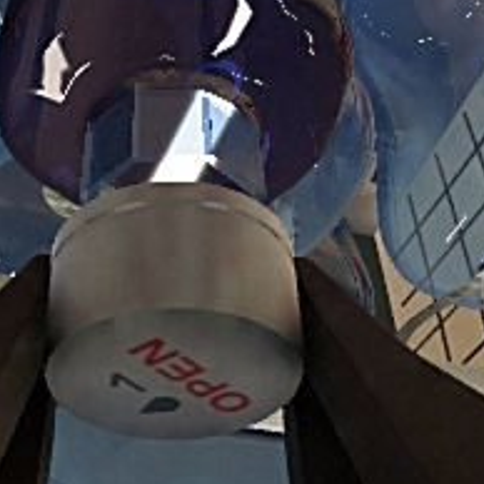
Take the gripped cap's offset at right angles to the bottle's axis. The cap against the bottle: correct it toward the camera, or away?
toward the camera
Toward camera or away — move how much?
2.0 mm toward the camera.
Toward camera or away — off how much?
2.0 mm away from the camera.
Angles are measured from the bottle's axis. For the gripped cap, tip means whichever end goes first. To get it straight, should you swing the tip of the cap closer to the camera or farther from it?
farther
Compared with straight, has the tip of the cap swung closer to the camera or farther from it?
closer
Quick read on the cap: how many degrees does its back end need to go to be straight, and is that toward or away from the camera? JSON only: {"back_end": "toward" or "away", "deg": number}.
{"back_end": "toward", "deg": 2}
